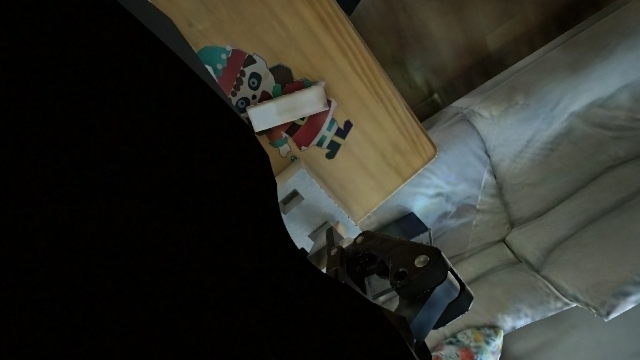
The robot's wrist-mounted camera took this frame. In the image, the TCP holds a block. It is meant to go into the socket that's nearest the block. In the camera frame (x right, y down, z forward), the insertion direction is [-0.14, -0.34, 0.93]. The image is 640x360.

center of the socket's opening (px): (321, 232)
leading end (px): (332, 232)
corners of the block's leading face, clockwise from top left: (319, 234), (338, 220), (346, 231), (326, 244)
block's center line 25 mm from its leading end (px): (330, 239)
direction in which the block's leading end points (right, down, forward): [0.14, -0.04, 0.99]
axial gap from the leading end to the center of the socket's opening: 0.004 m
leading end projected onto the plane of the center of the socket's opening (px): (332, 230)
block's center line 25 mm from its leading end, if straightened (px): (337, 246)
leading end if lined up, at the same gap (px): (321, 234)
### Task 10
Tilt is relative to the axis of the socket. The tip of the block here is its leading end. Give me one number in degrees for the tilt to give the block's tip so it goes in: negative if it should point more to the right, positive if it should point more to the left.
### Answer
+10.6°
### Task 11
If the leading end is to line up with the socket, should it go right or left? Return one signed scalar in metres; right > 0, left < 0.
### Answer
-0.012
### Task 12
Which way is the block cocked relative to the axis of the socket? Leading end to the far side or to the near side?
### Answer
far side
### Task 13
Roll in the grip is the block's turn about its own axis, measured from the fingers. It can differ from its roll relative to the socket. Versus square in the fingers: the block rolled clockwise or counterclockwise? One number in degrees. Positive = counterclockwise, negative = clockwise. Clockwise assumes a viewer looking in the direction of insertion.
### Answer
-1.2
